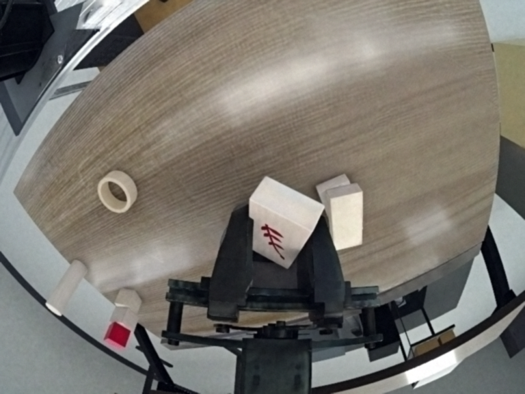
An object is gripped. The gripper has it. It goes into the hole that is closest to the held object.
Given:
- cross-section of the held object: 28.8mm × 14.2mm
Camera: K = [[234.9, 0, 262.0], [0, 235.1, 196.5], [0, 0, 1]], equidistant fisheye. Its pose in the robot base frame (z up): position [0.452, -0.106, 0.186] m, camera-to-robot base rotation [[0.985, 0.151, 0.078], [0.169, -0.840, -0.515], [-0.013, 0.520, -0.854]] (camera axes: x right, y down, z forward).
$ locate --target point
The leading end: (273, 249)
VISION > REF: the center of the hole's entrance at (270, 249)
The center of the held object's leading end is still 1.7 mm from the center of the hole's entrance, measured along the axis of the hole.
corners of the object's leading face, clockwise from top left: (259, 230), (297, 250), (287, 269), (247, 247)
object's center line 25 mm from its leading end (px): (277, 234)
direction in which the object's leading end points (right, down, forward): [-0.06, 0.52, 0.85]
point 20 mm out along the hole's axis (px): (273, 237)
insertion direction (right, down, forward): [-0.07, 0.53, 0.85]
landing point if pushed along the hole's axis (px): (272, 250)
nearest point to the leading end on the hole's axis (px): (270, 248)
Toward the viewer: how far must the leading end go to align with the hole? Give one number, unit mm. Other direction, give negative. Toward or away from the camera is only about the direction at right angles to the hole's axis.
-0.2
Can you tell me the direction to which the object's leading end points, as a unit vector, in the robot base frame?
[0.09, -0.88, -0.46]
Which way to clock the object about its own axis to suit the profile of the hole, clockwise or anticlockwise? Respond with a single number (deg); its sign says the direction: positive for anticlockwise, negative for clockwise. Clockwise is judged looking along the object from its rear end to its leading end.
26.7
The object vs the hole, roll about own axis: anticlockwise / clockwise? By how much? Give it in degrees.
26.7 degrees clockwise
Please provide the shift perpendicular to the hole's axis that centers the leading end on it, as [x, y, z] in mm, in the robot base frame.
[-1.9, 0.2, -0.6]
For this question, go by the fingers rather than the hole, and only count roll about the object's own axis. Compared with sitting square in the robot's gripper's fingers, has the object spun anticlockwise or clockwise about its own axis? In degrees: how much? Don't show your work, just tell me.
27.3 degrees clockwise
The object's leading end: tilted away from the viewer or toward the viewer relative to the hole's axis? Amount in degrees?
0.9 degrees away
